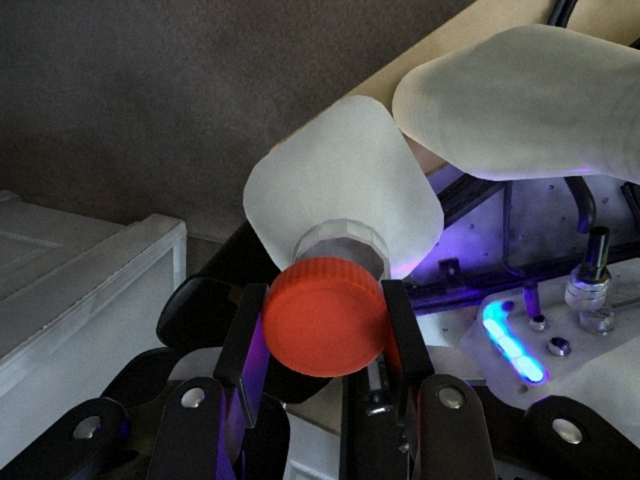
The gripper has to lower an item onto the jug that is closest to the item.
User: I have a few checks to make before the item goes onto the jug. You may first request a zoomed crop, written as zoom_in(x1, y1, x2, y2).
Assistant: zoom_in(220, 160, 460, 400)
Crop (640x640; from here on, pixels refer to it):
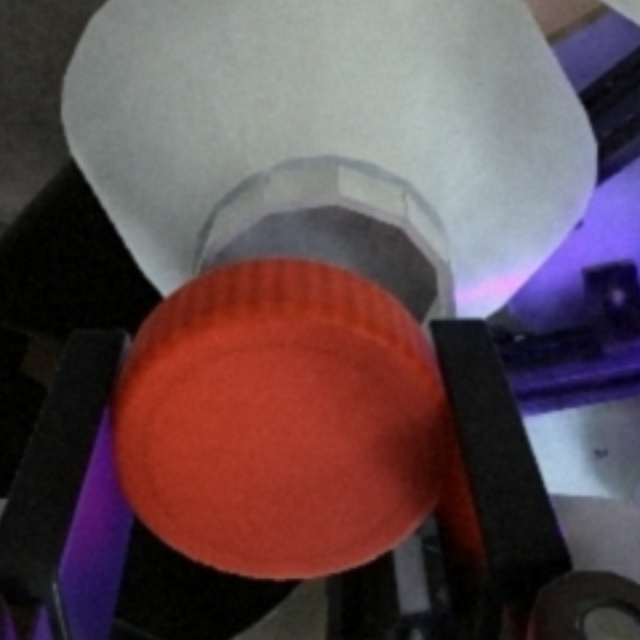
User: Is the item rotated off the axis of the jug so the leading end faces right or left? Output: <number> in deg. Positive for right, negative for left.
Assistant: -3.0
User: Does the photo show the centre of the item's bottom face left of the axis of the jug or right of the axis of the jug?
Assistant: left
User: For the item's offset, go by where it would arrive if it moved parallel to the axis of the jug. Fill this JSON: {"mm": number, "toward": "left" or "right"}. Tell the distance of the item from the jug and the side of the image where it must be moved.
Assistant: {"mm": 4.7, "toward": "right"}
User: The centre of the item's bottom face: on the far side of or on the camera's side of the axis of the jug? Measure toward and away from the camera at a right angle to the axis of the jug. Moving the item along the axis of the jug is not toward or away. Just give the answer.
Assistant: far side
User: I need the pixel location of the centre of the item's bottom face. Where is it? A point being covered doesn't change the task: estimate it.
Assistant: [280, 389]
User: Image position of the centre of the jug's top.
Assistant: [322, 318]
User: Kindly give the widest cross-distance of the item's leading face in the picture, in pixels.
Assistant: 310 px
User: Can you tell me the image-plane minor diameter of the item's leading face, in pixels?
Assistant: 253 px
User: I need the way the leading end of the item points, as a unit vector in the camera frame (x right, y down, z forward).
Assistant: [0.03, -0.41, 0.91]
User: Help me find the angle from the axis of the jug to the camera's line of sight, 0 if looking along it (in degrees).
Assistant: 32.9 degrees
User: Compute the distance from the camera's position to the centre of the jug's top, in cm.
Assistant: 10.2 cm
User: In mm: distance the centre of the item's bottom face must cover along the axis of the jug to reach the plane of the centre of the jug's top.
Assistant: 3.3 mm
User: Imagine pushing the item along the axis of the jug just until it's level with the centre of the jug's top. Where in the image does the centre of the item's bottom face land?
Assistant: [282, 374]
